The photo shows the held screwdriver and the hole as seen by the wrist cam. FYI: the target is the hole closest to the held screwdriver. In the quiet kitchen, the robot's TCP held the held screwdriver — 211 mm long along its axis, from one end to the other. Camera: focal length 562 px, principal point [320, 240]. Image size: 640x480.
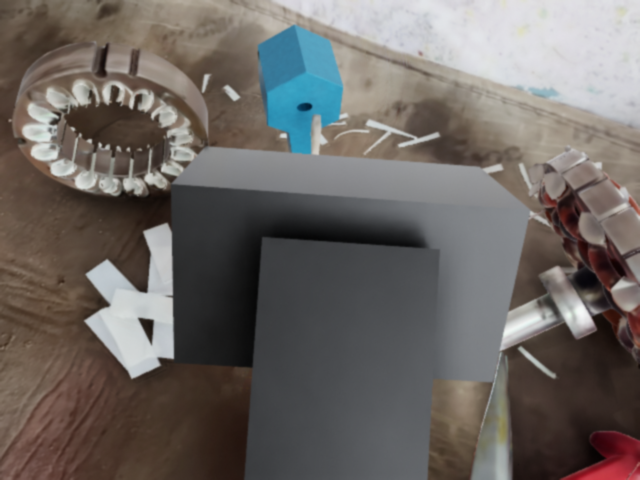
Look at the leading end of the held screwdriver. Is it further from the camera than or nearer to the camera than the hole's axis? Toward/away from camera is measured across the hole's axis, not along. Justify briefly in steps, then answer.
Leading end at [316, 114], hole at [304, 107]
Gap along the axis ≈ 9.6 mm
Pushed straight in, it lands at [313, 100]
Its miss has a component of 4.3 px nearer to the camera
Scale that way ≈ 1.54 px/mm
Offset = 4.3 / 1.54 = 2.8 mm
Answer: Nearer
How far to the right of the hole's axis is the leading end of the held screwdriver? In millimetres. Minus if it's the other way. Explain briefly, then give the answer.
Leading end at [316, 114], hole at [304, 107]
Gap along the axis ≈ 9.6 mm
Pushed straight in, it lands at [313, 100]
Its miss has a component of 9.8 px to the right
Scale that way ≈ 2.09 px/mm
Offset = 9.8 / 2.09 = 4.7 mm
Answer: 4.7
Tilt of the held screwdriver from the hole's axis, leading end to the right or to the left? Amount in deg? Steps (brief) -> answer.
Leading end at [316, 114]
10 mm back along its center line: [315, 130]
If it were straight, that would be at [320, 130]
The difference has a component of 4.5 px to the left
At about 2.19 px/mm, that's 4.5 / 2.19 = 2.1 mm
Its rear end leans asin(2.1 / 10) = 12° that way, so its leading end points to the right
Answer: 12 degrees right
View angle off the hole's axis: 44 degrees
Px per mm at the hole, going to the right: 2.1
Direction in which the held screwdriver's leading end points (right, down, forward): [0.03, -0.85, 0.52]
